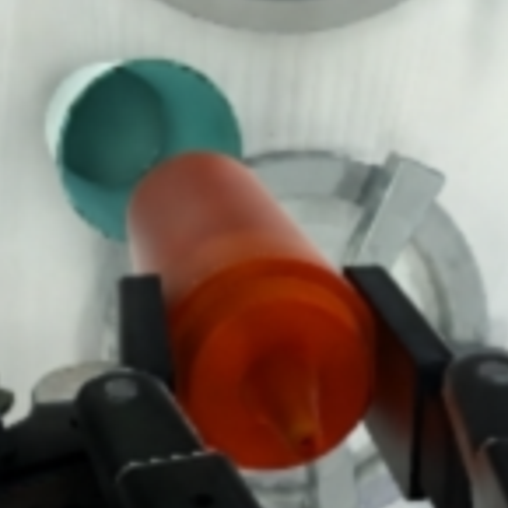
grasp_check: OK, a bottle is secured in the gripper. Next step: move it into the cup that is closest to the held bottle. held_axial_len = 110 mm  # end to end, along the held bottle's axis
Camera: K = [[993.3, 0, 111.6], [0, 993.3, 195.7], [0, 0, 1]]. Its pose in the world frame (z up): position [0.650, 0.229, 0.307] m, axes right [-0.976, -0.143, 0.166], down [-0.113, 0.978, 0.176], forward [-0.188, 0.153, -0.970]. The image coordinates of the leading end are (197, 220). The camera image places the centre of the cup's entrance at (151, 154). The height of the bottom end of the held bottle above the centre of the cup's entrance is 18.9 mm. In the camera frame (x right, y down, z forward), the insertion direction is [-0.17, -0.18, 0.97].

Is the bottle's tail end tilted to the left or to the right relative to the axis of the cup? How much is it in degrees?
left, 6.8°

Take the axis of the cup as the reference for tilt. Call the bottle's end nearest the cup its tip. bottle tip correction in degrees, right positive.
-6.8

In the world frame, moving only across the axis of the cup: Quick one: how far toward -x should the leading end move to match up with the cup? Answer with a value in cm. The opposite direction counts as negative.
-0.90

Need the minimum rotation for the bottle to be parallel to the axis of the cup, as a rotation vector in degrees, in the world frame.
[5, -6, 0]

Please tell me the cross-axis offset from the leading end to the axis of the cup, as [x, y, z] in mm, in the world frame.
[9.0, -12.1, 0.0]

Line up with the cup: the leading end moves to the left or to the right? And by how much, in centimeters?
left, 0.72 cm

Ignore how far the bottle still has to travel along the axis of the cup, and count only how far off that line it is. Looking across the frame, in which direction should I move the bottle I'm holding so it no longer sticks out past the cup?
To the left.

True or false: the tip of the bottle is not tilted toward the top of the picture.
False

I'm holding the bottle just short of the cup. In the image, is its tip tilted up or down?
Up

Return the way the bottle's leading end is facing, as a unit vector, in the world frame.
[-0.11, -0.08, -0.99]

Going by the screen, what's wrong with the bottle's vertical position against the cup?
It's low

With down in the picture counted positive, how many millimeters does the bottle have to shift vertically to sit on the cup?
-13.3 mm

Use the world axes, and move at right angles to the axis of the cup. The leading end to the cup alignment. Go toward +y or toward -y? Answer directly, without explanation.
-y

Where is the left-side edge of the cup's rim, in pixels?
(61, 156)

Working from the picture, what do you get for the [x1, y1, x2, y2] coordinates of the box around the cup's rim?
[62, 62, 238, 242]

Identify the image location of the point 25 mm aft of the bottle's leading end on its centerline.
(213, 252)

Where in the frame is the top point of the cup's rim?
(152, 62)

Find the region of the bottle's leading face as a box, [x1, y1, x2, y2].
[125, 150, 268, 288]

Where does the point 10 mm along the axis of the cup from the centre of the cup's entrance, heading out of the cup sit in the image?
(159, 159)

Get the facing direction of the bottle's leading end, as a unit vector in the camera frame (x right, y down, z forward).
[-0.05, -0.24, 0.97]

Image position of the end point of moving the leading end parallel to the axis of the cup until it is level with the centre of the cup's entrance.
(178, 205)

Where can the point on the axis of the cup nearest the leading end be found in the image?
(168, 165)
